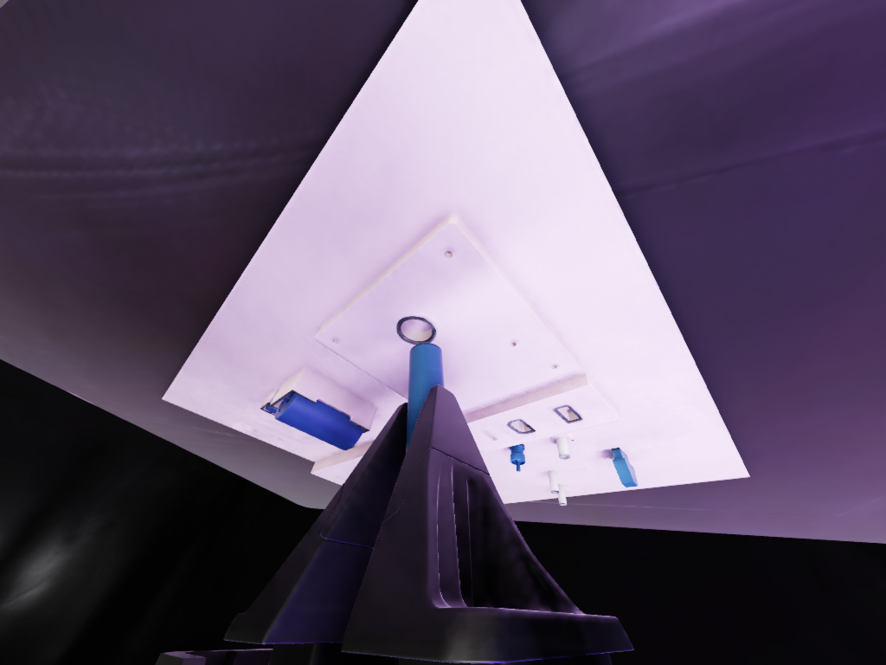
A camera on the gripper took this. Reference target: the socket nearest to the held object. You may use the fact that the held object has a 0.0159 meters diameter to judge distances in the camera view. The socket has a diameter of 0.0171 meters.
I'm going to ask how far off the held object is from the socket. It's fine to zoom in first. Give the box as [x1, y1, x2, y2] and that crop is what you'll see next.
[350, 280, 490, 420]
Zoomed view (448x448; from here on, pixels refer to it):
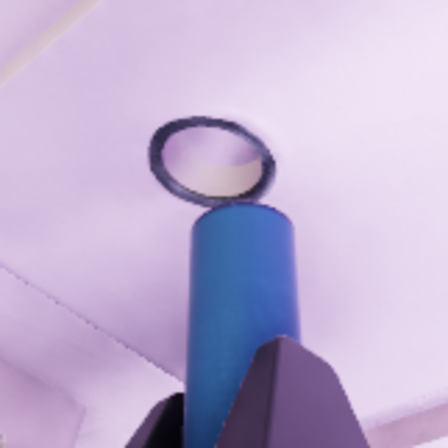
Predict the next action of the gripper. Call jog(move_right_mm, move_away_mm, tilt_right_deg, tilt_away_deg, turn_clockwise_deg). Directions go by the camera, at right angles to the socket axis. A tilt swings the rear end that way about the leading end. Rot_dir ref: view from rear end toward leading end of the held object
jog(-7.4, 4.6, -10, -1, 0)
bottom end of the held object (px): (242,232)
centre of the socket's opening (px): (211,164)
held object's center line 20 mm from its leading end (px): (244,347)
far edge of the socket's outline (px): (204,198)
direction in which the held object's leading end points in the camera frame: [-0.05, -0.74, 0.67]
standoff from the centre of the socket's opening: 17.0 mm
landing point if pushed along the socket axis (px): (259,155)
